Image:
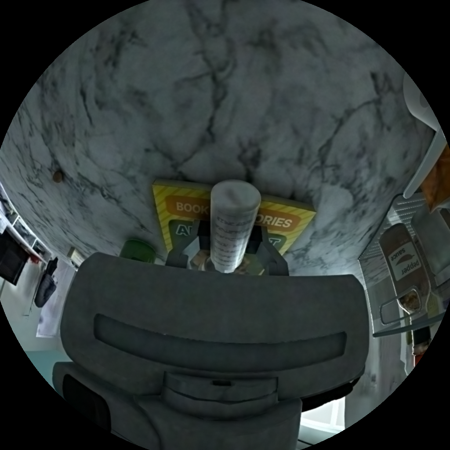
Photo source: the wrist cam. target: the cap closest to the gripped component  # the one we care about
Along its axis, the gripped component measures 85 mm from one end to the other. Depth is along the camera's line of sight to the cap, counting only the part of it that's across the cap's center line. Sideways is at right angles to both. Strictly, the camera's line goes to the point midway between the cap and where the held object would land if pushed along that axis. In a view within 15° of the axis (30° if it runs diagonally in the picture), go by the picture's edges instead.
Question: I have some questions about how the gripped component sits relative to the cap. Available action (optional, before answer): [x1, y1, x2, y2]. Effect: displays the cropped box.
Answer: [180, 200, 290, 310]
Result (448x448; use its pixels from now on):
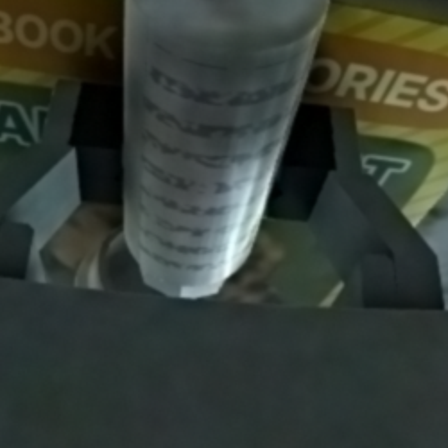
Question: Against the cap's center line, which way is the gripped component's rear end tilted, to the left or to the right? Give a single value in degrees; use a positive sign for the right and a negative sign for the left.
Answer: -13
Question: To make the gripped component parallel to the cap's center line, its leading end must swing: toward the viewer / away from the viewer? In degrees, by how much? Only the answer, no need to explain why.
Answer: 8 degrees toward
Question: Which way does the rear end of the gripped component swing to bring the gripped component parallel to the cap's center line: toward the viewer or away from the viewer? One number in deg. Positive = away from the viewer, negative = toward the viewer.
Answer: 8
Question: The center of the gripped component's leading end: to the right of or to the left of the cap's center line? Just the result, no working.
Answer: right
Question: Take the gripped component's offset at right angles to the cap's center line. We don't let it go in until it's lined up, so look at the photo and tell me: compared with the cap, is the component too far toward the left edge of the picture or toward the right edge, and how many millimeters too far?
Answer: Toward the right edge, 4 mm
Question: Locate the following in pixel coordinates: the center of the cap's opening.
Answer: [154, 269]
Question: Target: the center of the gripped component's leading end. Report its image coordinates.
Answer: [185, 256]
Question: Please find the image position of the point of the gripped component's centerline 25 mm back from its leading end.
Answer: [193, 201]
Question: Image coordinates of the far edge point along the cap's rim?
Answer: [180, 236]
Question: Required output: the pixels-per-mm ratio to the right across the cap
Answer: 4.0
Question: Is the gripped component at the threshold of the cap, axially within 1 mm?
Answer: no
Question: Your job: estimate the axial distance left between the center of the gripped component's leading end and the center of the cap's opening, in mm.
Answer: 10
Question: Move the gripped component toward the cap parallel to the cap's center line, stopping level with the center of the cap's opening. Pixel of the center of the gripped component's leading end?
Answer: [171, 273]
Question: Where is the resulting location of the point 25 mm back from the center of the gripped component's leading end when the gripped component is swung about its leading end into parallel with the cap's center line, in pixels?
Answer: [225, 204]
